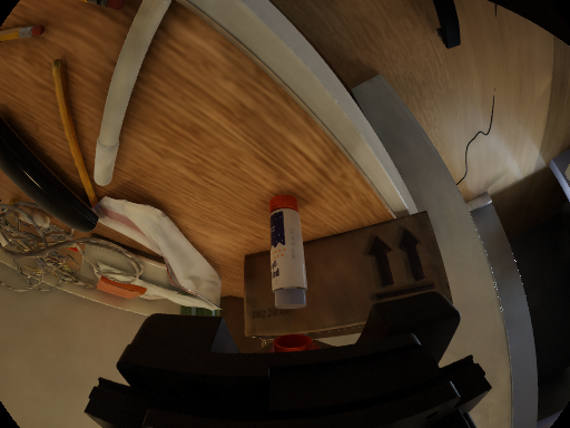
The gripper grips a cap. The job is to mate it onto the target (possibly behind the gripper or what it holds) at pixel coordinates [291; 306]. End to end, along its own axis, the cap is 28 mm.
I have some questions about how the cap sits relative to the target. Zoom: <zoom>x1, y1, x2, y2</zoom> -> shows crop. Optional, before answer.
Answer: <zoom>210, 250, 330, 370</zoom>
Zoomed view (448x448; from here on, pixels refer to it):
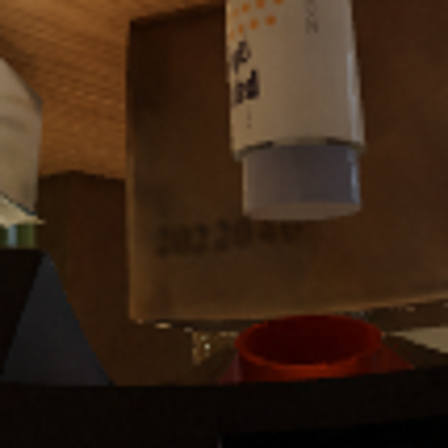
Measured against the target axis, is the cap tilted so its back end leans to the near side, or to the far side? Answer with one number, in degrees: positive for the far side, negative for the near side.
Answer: 24
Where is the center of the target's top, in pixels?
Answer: (303, 211)
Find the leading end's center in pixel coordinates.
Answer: (308, 339)
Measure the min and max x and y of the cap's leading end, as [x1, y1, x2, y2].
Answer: [233, 313, 383, 369]
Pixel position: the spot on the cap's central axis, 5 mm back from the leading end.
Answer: (309, 363)
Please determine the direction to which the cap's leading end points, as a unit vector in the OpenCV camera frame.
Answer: [-0.05, -0.99, 0.14]
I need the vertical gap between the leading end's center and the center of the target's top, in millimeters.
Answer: 24.8
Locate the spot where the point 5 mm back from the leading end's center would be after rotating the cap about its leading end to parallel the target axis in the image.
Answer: (310, 365)
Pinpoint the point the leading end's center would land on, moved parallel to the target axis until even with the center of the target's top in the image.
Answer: (301, 210)
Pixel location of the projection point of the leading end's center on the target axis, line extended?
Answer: (310, 339)
